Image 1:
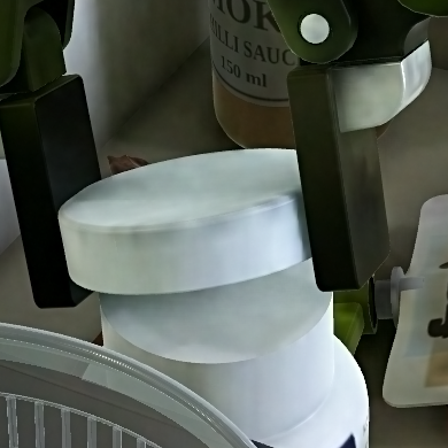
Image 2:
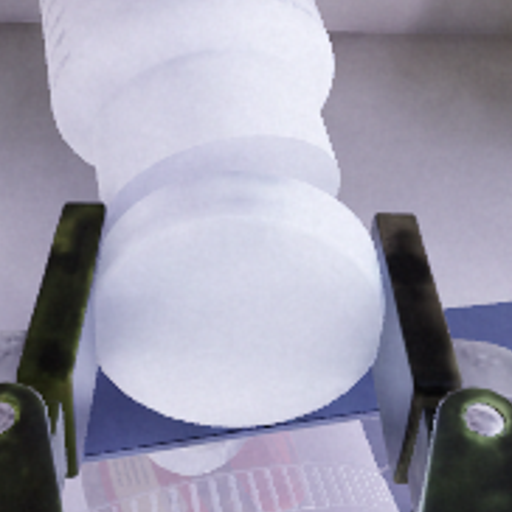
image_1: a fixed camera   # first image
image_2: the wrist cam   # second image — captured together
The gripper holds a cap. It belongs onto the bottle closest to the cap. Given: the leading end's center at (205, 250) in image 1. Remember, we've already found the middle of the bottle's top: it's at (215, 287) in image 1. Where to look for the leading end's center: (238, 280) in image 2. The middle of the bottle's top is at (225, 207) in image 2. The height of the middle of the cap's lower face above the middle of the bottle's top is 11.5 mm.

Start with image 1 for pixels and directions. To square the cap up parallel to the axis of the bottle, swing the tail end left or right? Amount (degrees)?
Right, 7 deg
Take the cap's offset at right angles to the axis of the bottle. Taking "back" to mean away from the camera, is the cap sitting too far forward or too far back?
too far forward
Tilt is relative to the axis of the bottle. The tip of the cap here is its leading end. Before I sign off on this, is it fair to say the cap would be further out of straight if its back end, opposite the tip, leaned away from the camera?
Yes
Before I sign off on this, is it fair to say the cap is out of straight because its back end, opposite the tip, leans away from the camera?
Yes
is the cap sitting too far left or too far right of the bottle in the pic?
too far left
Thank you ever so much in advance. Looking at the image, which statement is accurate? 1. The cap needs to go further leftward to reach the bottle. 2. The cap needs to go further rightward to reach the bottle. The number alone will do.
2
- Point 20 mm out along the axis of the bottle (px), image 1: (211, 194)
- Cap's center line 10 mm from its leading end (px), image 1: (195, 194)
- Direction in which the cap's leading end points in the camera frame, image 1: [0.17, 0.95, 0.27]
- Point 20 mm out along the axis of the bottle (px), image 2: (252, 315)
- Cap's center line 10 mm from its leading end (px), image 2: (238, 326)
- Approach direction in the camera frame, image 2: [-0.25, -0.75, 0.61]
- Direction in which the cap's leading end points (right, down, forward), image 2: [-0.04, -0.52, 0.85]
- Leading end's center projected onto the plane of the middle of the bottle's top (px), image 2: (224, 222)
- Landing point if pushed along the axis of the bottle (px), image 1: (207, 303)
